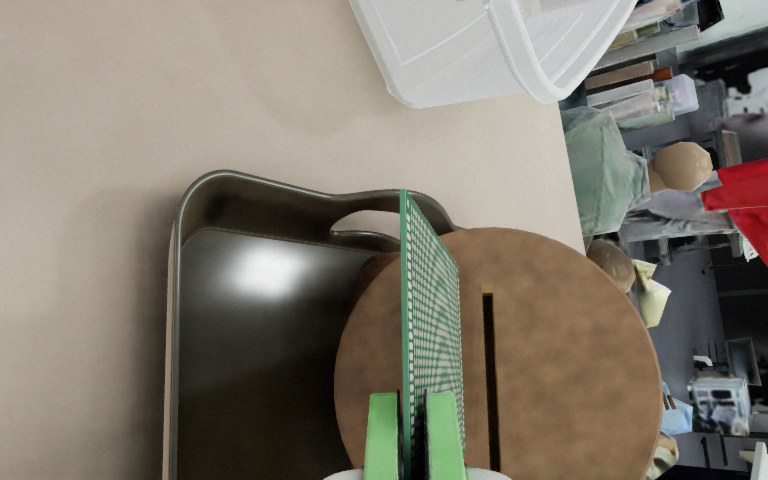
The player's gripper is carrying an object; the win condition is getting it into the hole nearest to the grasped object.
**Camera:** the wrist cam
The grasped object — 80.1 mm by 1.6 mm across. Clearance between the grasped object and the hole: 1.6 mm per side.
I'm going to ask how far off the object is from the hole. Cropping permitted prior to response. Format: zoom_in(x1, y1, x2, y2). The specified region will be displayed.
zoom_in(270, 110, 640, 480)
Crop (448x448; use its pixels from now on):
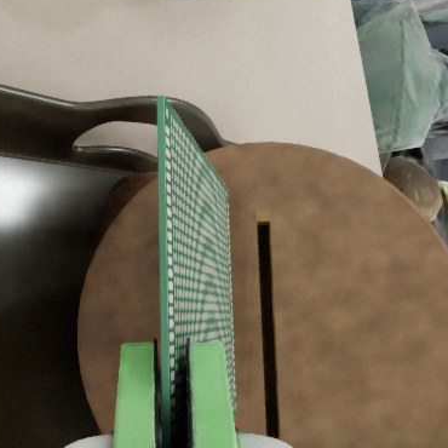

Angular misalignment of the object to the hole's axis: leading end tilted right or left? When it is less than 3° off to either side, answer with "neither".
Right

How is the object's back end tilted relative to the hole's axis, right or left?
Left

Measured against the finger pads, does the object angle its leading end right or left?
Right

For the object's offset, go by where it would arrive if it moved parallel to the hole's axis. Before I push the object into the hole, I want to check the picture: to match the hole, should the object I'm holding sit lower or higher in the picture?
lower

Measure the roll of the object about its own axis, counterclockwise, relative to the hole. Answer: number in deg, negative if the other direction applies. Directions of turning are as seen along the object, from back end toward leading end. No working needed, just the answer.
0.2

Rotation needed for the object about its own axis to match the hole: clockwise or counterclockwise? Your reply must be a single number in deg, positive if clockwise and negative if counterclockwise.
0.2

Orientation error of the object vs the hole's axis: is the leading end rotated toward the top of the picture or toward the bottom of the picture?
Down

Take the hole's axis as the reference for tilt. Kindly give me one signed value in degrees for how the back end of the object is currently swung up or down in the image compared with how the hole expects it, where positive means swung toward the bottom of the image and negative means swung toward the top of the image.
-2.1°

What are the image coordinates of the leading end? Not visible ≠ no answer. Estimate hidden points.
(230, 297)

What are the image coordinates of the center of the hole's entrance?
(268, 333)

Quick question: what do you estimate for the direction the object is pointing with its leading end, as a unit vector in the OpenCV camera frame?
[0.23, 0.21, 0.95]

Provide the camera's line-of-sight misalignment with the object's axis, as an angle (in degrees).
6.4

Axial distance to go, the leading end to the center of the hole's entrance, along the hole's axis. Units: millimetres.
Hard to tell from nearly end-on: about 6 to 34 mm. A side view would settle it.

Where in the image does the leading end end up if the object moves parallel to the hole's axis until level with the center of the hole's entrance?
(230, 297)

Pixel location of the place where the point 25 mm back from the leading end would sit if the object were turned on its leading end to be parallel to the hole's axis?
(228, 298)
